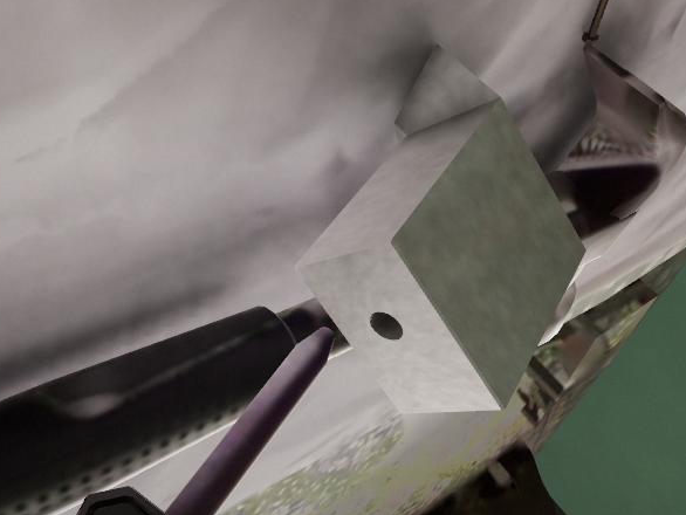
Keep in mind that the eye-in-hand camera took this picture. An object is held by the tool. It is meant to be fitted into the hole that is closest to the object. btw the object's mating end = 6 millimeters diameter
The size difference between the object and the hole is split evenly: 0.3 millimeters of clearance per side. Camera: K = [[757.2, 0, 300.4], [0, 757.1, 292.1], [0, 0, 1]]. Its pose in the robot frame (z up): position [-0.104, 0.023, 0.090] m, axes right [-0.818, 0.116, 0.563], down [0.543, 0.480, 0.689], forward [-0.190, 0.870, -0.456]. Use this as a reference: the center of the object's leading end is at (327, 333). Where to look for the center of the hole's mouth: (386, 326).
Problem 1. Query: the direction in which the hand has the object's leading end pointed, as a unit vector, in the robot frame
[-0.88, 0.26, -0.40]
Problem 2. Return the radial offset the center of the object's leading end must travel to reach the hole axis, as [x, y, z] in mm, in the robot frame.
[-2.3, 2.4, 6.6]
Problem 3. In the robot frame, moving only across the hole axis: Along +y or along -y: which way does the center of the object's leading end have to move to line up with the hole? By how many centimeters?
+y, 0.2 cm
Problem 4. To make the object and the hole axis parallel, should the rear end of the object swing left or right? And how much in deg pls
0°
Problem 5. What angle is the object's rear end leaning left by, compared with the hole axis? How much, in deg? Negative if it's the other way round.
0
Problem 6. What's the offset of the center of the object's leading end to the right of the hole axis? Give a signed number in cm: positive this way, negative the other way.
-0.7
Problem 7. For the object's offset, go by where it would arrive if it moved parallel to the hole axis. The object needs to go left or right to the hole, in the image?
Right
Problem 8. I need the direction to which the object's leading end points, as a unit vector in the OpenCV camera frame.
[0.52, -0.63, 0.58]
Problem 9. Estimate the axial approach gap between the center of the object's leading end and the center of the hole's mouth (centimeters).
0.9 cm
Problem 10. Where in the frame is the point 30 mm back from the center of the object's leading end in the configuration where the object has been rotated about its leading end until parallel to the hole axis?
(225, 467)
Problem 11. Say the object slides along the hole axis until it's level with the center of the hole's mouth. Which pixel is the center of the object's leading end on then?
(352, 300)
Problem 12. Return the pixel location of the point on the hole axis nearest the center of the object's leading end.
(362, 359)
